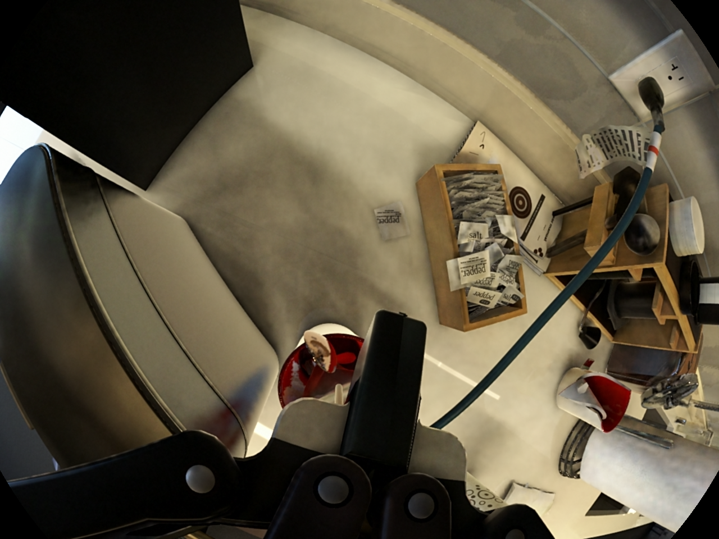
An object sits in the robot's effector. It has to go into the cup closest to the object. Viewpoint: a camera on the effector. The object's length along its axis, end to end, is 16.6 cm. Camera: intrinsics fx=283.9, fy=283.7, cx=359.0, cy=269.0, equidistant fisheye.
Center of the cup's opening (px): (337, 391)
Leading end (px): (338, 386)
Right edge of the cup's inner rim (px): (392, 378)
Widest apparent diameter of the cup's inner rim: 111 px
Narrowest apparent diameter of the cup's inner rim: 99 px
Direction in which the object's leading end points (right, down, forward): [-0.07, 0.20, 0.98]
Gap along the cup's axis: 7 mm
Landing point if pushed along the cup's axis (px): (338, 383)

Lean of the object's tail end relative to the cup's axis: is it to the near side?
Yes

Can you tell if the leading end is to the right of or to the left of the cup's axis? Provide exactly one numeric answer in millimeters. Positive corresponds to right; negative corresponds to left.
1

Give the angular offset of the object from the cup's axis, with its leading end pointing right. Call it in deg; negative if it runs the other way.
3

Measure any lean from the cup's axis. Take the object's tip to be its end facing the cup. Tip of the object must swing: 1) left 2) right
1

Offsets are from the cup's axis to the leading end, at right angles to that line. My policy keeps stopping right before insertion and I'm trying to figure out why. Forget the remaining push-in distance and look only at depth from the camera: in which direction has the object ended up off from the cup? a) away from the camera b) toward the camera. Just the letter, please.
b
